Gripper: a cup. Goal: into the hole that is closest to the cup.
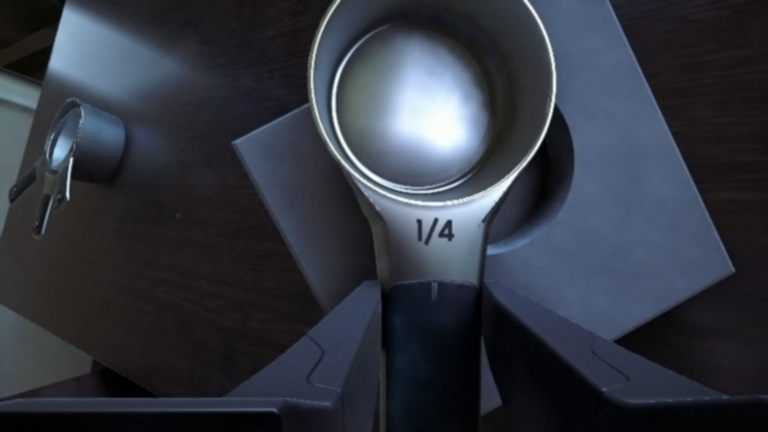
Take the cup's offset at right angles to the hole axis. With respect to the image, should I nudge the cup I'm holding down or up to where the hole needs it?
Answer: down
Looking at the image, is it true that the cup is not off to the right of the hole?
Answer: Yes
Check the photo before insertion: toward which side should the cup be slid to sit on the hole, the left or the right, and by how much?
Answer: The right, 21 mm
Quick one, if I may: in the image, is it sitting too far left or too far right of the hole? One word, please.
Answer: left
